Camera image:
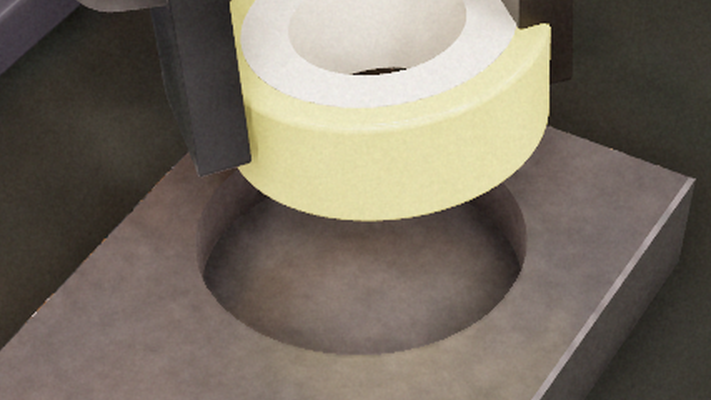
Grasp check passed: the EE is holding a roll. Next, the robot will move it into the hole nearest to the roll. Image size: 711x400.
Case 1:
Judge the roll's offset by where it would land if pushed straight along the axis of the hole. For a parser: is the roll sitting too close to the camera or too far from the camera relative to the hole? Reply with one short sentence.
It is too far from the camera.

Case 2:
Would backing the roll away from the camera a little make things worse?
Yes

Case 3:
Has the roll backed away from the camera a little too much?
Yes

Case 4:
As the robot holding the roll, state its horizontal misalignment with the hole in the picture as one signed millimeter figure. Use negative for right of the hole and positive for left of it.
-4 mm

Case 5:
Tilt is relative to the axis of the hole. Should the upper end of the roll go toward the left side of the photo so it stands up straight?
No

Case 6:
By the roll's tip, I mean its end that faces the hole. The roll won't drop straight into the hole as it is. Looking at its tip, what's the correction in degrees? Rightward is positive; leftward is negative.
-4°

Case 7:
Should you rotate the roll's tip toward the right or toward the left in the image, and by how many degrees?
Toward the left, 4°
